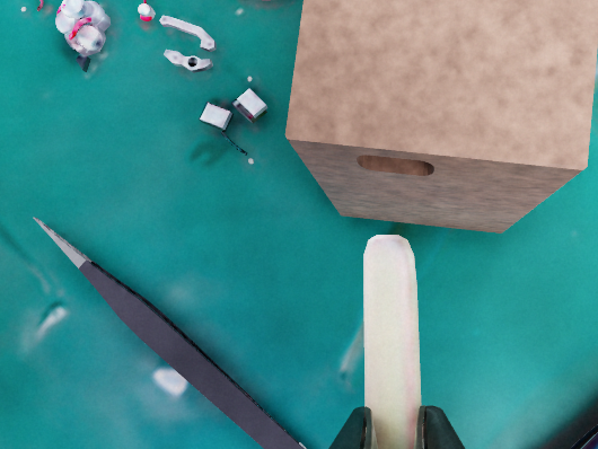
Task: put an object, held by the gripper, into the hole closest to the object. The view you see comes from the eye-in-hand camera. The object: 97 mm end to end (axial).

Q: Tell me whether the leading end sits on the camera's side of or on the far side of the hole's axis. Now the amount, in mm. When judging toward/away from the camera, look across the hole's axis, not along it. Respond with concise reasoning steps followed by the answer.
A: Leading end at [387, 235], hole at [395, 165]
Gap along the axis ≈ 13.7 mm
Pushed straight in, it lands at [396, 166]
Its miss has a component of 0.6 px away from the camera
Scale that way ≈ 1.36 px/mm
Offset = 0.6 / 1.36 = 0.4 mm
So: Far side, 0.4 mm
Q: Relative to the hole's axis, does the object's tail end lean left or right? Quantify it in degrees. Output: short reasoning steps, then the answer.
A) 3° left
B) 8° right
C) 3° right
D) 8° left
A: Leading end at [387, 235]
30 mm back along its center line: [390, 391]
If it were straight, that would be at [369, 390]
The difference has a component of 20.9 px right
At about 5.24 px/mm, that's 20.9 / 5.24 = 4.0 mm
Its tail end leans asin(4.0 / 30) = 8° that way, so its leading end points left
So: B
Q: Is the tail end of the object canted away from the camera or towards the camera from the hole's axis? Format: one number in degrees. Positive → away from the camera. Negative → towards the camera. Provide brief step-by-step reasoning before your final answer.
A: If it were straight, the object would be seen about 82° from end-on
It's seen about 83° from end-on
Its tail end leans 83 - 82 = 1° away from the camera, so its leading end points towards the camera
So: +1
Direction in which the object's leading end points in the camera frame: [-0.02, -1.00, 0.07]
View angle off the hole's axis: 75°
